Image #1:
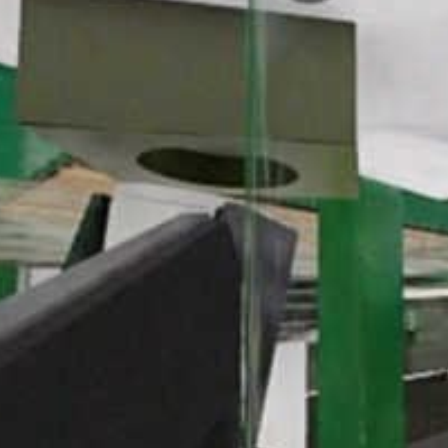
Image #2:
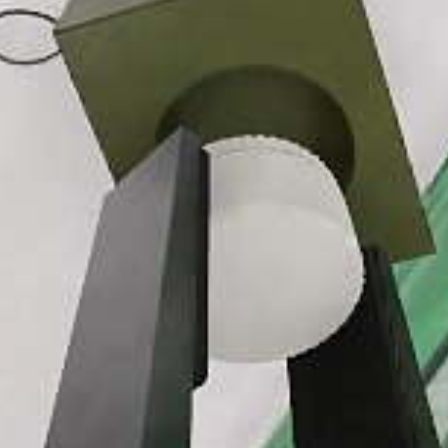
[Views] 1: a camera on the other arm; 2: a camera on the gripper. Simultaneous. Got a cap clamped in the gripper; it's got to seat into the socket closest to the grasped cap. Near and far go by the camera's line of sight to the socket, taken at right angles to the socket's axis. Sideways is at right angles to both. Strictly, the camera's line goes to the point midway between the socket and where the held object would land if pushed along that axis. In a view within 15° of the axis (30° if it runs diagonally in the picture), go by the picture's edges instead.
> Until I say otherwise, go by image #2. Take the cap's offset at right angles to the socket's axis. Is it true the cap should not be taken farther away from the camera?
Yes
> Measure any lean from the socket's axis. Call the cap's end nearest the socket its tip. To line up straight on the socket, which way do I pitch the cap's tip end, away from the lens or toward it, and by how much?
Away from the lens, 7°
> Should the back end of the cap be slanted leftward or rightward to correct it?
It should be slanted leftward.
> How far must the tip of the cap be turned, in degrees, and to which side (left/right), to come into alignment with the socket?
5 degrees, right
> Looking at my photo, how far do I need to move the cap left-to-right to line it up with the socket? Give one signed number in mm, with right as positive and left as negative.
+2.3 mm
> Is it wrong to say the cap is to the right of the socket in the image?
Yes
